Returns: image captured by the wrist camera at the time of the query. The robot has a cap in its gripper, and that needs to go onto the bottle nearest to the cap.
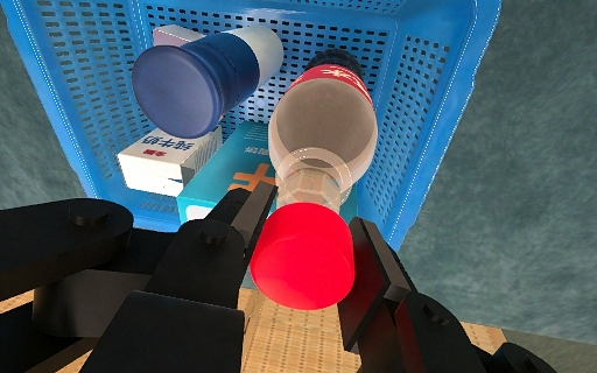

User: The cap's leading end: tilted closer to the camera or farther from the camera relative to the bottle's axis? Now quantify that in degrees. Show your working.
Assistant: If it were straight, the cap would be seen about 45° from end-on
It's seen about 39° from end-on
Its rear end leans 45 - 39 = 6° closer to the camera, so its leading end points farther from the camera
Answer: Farther, 6°

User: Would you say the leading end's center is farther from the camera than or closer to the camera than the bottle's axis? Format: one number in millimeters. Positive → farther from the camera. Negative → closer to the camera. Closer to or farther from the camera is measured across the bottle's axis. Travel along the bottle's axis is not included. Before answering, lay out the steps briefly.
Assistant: Leading end at [306, 238], bottle at [306, 215]
Gap along the axis ≈ 11.3 mm
Pushed straight on, it lands at [310, 216]
Its miss has a component of 0.7 px farther from the camera
Scale that way ≈ 2.12 px/mm
Offset = 0.7 / 2.12 = 0.3 mm
Answer: 0.3

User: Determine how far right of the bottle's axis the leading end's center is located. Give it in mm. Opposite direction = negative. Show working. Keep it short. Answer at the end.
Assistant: Leading end at [306, 238], bottle at [306, 215]
Gap along the axis ≈ 11.3 mm
Pushed straight on, it lands at [310, 216]
Its miss has a component of 4.1 px right
Scale that way ≈ 2.77 px/mm
Offset = 4.1 / 2.77 = 1.5 mm
Answer: 1.5

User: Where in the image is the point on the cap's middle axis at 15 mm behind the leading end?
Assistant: [301, 272]

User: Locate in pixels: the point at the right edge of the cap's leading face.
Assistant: [350, 246]

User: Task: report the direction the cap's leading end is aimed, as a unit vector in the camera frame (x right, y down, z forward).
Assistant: [0.12, -0.46, 0.88]

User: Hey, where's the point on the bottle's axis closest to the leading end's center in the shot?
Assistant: [302, 237]

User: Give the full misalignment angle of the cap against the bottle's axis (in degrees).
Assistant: 6°
